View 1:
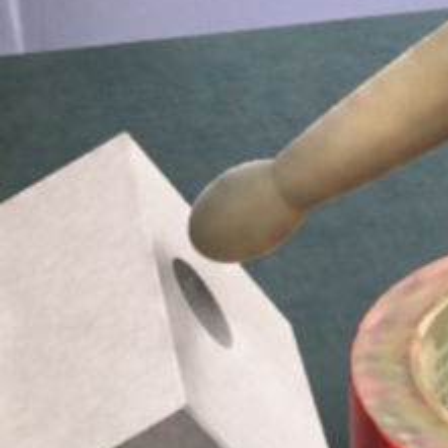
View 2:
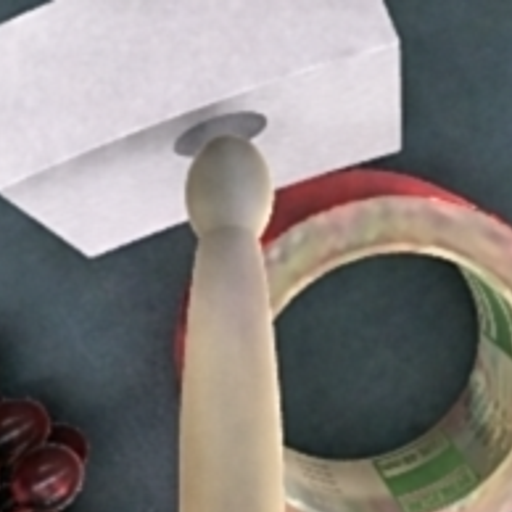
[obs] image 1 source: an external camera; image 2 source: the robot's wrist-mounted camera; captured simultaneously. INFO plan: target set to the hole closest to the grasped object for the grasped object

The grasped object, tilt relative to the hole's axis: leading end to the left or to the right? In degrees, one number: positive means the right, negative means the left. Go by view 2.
16

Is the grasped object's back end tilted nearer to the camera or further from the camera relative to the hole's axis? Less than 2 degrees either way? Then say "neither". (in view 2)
Nearer

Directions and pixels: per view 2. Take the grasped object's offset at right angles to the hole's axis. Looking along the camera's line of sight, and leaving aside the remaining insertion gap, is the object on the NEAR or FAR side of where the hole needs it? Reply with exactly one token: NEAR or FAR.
NEAR

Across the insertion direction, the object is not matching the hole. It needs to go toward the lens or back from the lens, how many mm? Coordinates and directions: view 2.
Back from the lens, 9.9 mm.

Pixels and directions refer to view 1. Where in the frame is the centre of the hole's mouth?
[203, 303]

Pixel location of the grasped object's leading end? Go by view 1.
[197, 244]

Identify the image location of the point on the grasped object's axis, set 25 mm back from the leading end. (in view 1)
[310, 172]

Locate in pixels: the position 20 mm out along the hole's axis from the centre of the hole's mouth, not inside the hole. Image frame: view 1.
[305, 243]

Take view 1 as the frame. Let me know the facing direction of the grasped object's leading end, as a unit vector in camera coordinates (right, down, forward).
[-0.82, 0.48, 0.33]

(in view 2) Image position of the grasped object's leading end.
[229, 138]

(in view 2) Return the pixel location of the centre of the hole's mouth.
[220, 134]

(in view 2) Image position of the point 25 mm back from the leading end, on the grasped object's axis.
[229, 260]

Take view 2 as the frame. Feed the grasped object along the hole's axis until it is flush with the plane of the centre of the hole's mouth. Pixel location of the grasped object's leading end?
[219, 113]

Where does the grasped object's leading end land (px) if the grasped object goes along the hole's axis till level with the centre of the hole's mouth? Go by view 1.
[169, 260]
